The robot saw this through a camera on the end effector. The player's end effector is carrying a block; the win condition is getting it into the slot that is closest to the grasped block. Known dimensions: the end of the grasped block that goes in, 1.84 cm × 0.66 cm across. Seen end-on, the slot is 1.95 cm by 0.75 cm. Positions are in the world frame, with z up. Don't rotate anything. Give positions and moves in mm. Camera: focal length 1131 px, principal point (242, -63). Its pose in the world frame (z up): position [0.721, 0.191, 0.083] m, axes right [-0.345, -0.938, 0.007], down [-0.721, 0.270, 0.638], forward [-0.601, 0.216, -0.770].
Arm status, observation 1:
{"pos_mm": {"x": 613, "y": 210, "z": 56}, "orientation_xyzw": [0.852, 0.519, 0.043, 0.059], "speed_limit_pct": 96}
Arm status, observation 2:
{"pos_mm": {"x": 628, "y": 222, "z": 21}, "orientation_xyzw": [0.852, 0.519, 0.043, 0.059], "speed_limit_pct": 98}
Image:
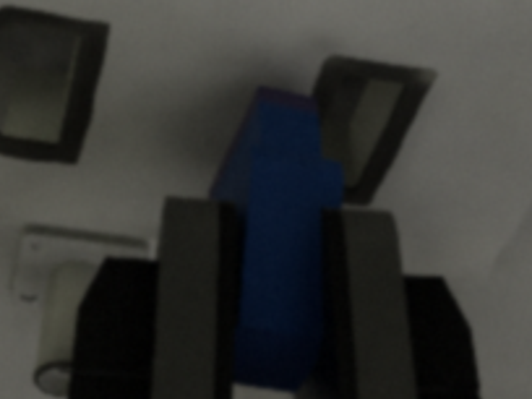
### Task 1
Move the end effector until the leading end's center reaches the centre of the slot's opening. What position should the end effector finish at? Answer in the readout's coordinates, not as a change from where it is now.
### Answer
{"x": 623, "y": 213, "z": 18}

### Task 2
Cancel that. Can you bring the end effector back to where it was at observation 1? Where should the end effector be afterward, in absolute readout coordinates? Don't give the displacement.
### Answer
{"x": 613, "y": 210, "z": 56}

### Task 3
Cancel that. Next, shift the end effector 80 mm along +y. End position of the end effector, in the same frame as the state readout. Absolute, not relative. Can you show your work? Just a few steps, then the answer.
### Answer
Now at {"x": 628, "y": 222, "z": 21}
Move by {"x": 0, "y": 80, "z": 0}
x: 628 + 0 = 628
y: 222 + 80 = 302
z: 21 + 0 = 21
Answer: {"x": 628, "y": 302, "z": 21}
